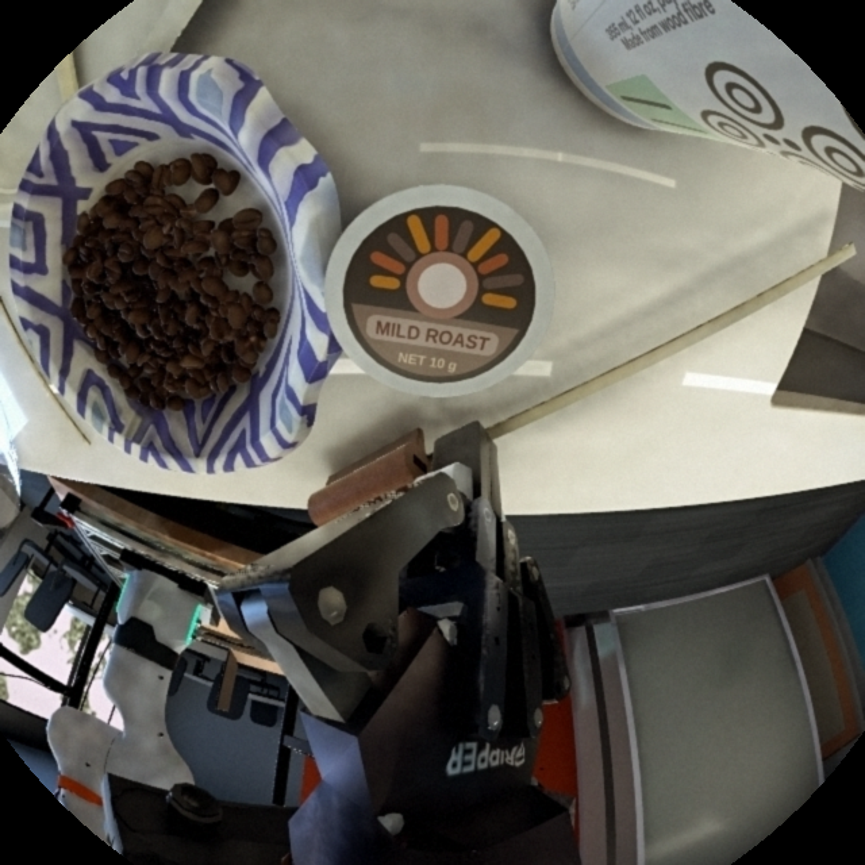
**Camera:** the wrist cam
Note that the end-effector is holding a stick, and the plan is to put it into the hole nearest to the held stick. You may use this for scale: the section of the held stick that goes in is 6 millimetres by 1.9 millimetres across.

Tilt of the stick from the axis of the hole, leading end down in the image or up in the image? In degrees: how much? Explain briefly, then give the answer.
Leading end at (429, 460)
50 mm back along its center line: (537, 409)
If it were straight, that would be at (536, 407)
The difference has a component of 2.5 px down in the image
At about 2.66 px/mm, that's 2.5 / 2.66 = 0.9 mm
Its tail end leans asin(0.9 / 50) = 1° that way, so its leading end points up in the image
Answer: Up, 1 deg
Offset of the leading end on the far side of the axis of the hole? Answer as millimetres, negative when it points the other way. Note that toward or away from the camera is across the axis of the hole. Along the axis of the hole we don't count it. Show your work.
Leading end at (429, 460), hole at (420, 464)
Gap along the axis ≈ 0.2 mm
Pushed straight in, it lands at (429, 460)
Its miss has a component of 9.7 px farther from the camera
Scale that way ≈ 1.1 px/mm
Offset = 9.7 / 1.1 = 8.8 mm
Answer: +8.8
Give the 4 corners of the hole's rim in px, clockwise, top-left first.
(413, 453), (426, 466), (426, 474), (412, 462)
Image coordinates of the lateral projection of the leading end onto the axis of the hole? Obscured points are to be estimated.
(420, 463)
